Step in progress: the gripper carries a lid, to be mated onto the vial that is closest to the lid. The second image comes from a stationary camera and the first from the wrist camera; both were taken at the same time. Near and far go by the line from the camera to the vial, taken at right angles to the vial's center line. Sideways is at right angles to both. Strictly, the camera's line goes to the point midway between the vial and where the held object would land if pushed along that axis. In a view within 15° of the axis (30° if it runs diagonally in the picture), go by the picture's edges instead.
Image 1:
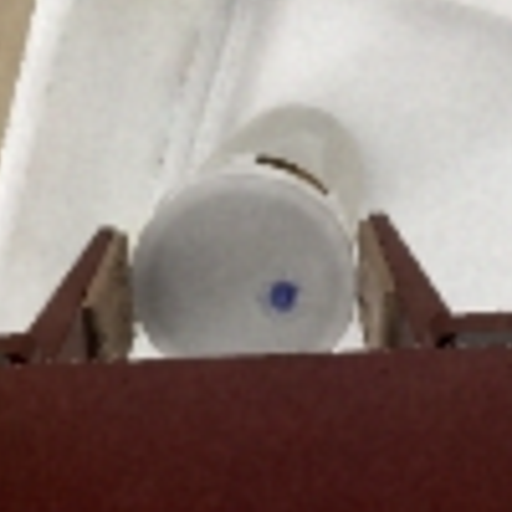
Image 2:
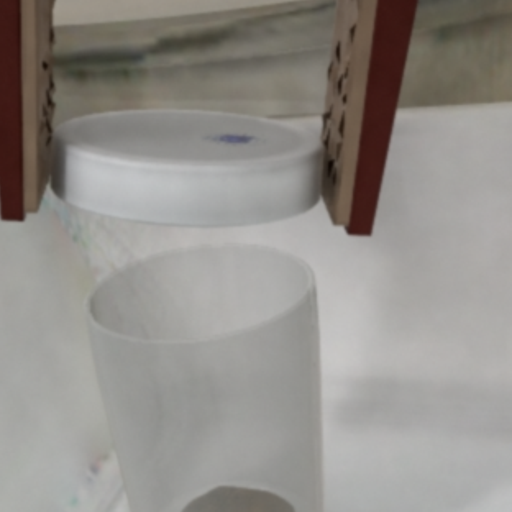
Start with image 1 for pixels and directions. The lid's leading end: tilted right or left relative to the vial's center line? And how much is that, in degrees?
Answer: 7° left
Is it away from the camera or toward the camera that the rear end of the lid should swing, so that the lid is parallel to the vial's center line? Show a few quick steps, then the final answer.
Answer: Leading end at (243, 270)
10 mm back along its center line: (242, 287)
If it were straight, that would be at (233, 291)
The difference has a component of 7.0 px toward the camera
At about 4.8 px/mm, that's 7.0 / 4.8 = 1.5 mm
Its rear end leans asin(1.5 / 10) = 9° that way, so its leading end points away from the camera
Answer: away
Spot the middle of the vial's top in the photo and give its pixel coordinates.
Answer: (259, 240)
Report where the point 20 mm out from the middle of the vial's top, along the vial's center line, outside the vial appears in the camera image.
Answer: (240, 276)
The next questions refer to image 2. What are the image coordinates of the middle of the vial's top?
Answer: (197, 287)
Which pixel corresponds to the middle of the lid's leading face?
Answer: (185, 189)
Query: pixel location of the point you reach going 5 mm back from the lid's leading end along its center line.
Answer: (186, 158)
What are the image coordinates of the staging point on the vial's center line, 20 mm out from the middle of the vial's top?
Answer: (182, 174)
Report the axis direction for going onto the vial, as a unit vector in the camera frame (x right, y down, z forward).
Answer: [0.15, 0.88, 0.46]
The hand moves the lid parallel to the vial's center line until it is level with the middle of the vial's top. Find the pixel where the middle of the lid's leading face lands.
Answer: (198, 287)
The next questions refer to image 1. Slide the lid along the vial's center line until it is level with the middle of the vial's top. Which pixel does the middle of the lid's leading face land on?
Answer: (259, 239)
